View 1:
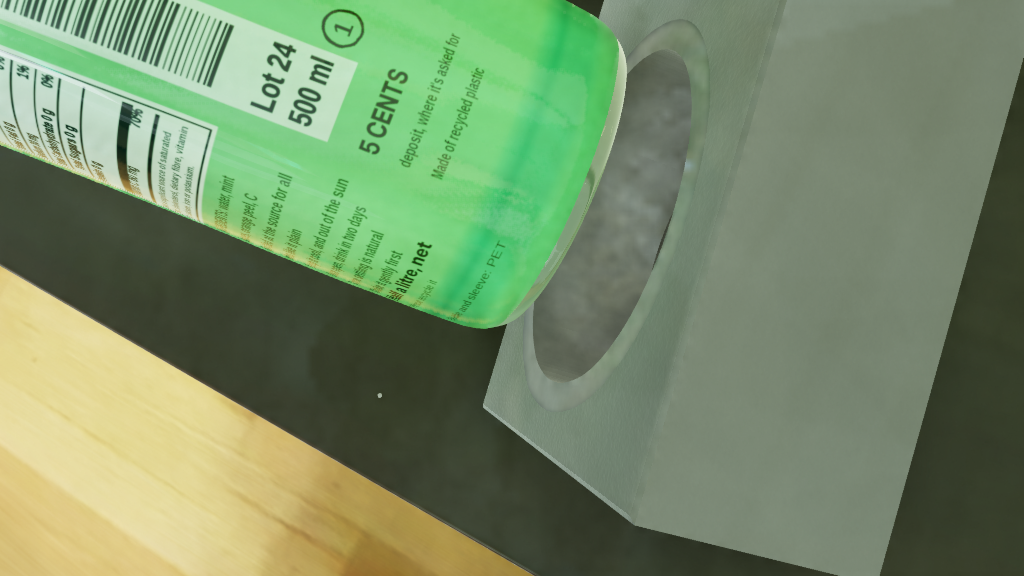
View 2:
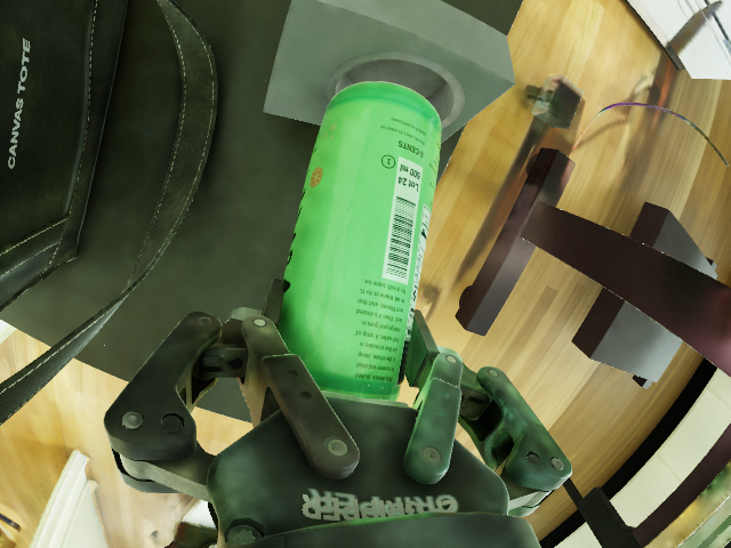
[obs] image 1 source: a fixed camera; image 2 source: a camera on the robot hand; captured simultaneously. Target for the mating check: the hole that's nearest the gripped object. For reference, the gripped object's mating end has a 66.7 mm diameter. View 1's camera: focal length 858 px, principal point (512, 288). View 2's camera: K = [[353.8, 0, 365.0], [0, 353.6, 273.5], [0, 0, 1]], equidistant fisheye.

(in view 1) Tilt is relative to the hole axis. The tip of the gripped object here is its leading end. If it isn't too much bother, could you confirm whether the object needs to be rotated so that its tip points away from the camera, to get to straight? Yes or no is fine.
Yes
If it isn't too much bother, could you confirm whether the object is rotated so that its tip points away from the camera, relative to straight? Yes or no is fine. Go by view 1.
No
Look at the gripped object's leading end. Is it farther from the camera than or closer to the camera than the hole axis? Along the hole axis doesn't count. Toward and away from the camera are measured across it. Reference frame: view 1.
Farther
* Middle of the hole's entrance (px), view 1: (601, 217)
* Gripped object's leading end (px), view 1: (560, 189)
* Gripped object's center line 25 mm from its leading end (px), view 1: (447, 141)
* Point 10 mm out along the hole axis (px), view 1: (556, 201)
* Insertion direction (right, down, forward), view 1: [0.92, 0.29, 0.25]
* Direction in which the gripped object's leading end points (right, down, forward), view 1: [0.91, 0.36, 0.21]
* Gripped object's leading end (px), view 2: (385, 113)
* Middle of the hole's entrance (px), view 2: (394, 100)
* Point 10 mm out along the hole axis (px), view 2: (393, 113)
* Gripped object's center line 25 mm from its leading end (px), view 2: (378, 148)
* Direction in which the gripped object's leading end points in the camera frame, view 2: [0.18, -0.97, 0.19]
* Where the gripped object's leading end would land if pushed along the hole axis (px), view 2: (386, 102)
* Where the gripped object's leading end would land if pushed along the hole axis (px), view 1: (598, 202)
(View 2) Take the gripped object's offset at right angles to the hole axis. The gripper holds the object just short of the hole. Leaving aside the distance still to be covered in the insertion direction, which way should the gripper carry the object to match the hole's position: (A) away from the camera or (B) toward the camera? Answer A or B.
B
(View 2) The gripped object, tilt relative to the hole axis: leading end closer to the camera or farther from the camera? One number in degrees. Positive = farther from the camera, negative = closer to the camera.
0
